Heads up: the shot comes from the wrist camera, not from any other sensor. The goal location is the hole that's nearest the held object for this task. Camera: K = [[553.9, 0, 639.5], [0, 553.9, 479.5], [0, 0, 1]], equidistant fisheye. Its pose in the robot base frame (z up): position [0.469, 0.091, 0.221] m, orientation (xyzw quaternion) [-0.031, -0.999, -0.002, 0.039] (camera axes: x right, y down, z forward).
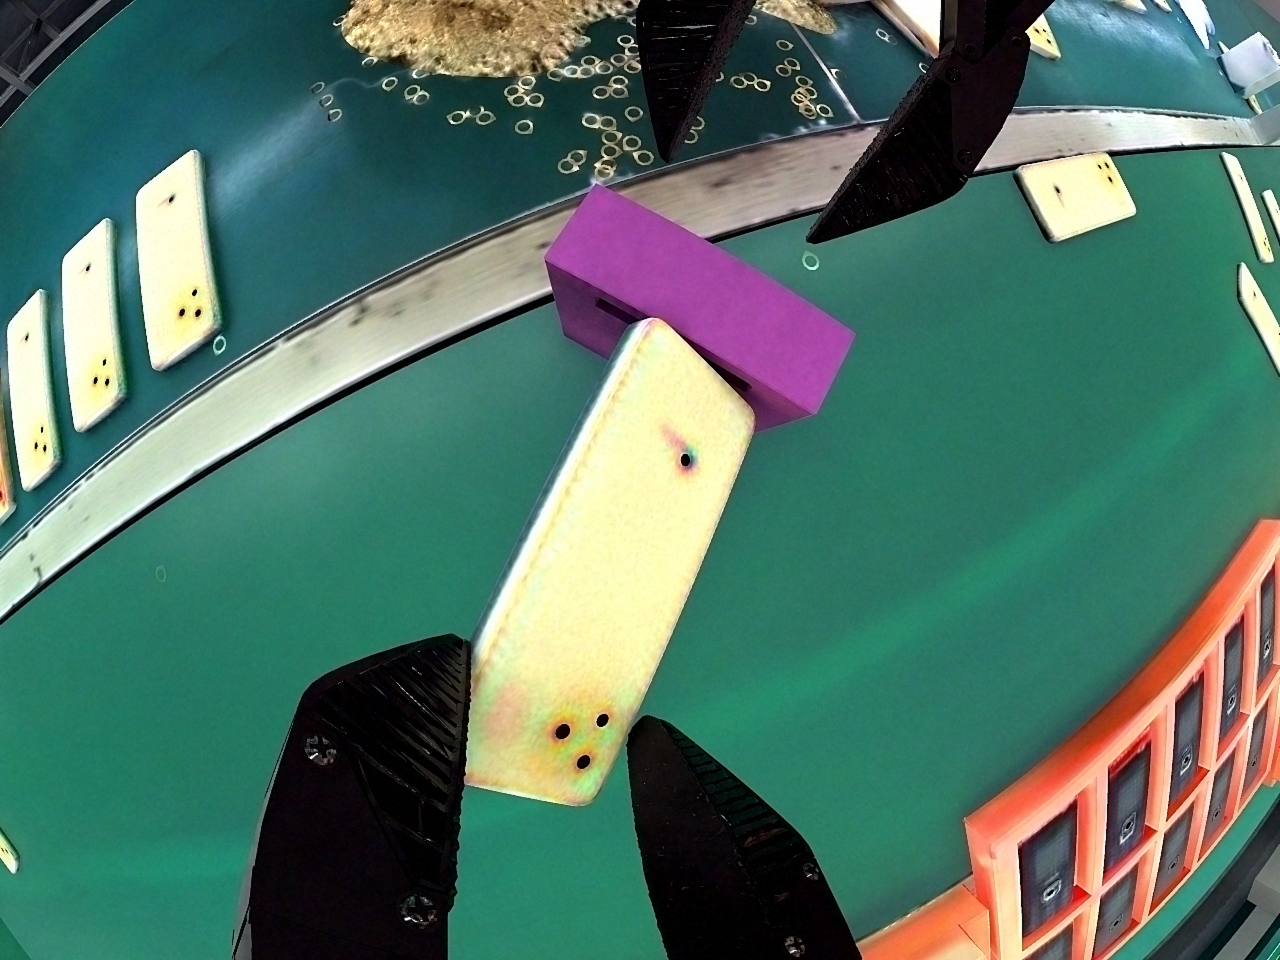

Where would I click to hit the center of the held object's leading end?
x=703, y=366
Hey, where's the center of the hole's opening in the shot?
x=672, y=343
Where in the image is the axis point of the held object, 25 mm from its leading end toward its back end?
x=669, y=442
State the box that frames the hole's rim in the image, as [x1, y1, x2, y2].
[594, 295, 753, 392]
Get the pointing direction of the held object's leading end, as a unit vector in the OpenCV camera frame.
[0.40, -0.87, 0.28]
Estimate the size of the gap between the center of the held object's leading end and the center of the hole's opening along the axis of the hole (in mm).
2.5
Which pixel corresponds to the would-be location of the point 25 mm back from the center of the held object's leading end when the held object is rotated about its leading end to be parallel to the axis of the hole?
x=659, y=443
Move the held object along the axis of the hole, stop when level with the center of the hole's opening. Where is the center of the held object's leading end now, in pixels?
x=707, y=359
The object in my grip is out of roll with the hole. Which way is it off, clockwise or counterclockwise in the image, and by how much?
Clockwise, by 32°.
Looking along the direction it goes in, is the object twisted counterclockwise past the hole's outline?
No.
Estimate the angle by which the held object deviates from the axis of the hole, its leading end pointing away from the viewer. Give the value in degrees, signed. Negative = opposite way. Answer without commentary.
15
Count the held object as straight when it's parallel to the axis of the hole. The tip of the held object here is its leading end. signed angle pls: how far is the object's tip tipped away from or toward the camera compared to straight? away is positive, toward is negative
+15°
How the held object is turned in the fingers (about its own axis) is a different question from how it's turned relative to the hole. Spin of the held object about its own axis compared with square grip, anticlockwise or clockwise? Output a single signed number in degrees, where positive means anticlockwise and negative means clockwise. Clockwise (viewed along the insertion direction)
-14
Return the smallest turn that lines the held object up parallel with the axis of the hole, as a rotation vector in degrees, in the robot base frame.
[-12, 8, -4]
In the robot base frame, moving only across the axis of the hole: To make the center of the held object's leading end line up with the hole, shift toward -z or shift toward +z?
-z
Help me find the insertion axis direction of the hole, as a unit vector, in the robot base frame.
[-0.55, -0.84, 0.00]
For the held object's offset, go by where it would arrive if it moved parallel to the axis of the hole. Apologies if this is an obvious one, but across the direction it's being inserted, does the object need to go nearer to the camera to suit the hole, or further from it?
further
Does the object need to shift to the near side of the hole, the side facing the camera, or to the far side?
far
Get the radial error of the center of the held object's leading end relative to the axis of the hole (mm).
11.5
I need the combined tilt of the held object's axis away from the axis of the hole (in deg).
15
